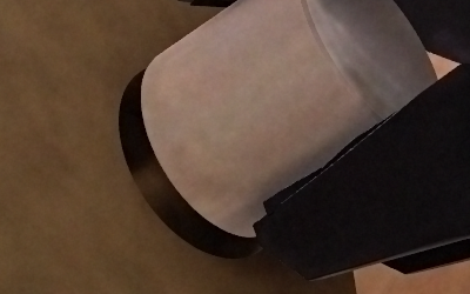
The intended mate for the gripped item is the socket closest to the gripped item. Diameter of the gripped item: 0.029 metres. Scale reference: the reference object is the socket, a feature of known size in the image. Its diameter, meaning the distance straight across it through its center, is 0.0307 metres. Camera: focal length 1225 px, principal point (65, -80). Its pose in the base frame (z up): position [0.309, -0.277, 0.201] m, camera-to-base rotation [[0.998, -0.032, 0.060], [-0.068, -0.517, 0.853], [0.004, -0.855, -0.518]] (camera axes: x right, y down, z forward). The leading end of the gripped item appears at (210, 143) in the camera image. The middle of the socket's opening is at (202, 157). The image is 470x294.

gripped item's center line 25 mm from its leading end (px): (346, 59)
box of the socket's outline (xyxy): [118, 64, 280, 258]
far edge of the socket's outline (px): (253, 122)
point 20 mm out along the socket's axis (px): (297, 94)
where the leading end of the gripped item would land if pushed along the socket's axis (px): (191, 156)
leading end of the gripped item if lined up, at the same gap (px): (221, 144)

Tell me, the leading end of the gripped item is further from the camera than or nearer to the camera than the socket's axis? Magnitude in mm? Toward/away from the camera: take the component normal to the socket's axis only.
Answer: nearer, 2.0 mm

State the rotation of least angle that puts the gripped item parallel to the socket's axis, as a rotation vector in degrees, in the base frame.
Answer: [2, -6, -3]

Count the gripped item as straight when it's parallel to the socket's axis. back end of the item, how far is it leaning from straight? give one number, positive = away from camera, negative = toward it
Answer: +7°

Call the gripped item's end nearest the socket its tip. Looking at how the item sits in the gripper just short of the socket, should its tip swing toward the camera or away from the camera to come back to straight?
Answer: Its tip should swing 7° away from the camera.

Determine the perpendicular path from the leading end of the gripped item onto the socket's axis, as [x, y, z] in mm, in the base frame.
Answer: [1.8, 0.8, -1.0]

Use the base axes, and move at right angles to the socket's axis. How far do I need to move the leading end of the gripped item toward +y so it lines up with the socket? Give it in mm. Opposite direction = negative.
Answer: 0.8
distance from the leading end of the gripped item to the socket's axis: 2.2 mm
